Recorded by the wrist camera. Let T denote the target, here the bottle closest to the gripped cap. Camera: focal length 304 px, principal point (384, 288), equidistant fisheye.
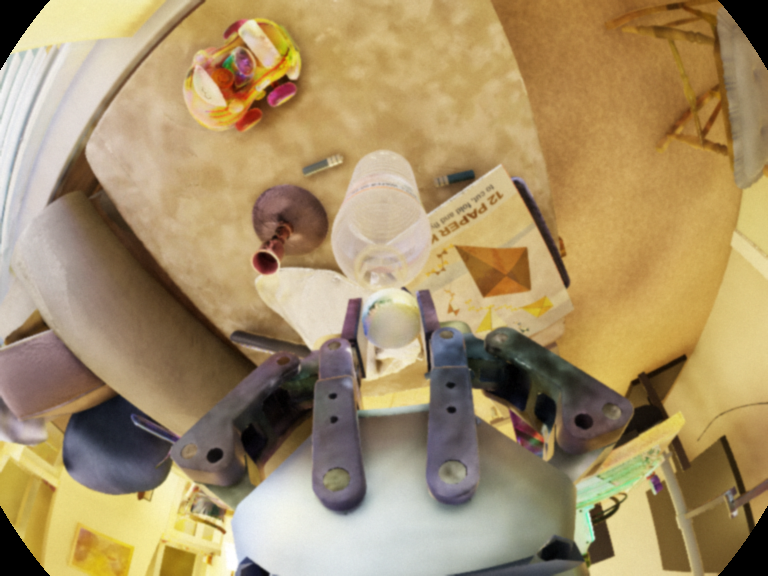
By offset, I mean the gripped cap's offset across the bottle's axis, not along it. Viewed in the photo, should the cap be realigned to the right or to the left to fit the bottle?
Left

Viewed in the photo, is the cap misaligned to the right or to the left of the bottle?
Right

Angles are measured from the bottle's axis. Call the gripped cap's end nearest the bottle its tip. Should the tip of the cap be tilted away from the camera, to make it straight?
No

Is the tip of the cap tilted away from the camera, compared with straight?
Yes

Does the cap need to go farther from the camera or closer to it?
Closer to the camera, by 7 mm.
